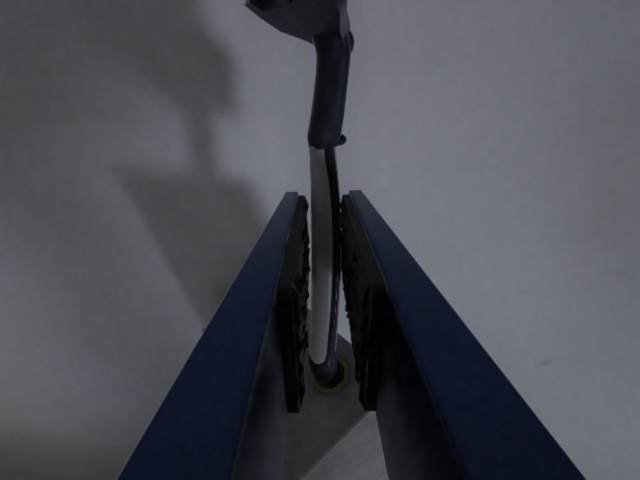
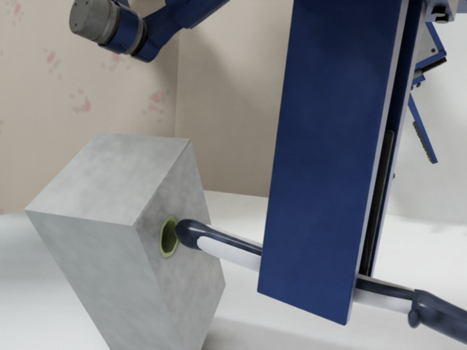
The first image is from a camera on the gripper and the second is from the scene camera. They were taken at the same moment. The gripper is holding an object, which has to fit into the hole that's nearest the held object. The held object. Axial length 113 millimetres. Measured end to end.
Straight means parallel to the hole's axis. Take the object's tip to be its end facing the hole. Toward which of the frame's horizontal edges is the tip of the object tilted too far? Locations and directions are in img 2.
Toward the top edge
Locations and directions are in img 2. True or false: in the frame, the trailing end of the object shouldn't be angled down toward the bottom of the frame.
True
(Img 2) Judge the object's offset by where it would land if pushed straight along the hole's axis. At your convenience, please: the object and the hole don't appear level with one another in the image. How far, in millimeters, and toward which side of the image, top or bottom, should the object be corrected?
Toward the bottom, 2.8 mm
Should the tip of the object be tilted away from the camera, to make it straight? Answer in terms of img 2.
No
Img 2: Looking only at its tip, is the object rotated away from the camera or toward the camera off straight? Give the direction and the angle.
Away from the camera, 13°
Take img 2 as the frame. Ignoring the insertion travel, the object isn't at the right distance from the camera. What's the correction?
Bring it closer to the camera.
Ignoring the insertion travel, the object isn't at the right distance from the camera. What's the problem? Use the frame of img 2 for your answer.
It's too far from the camera.
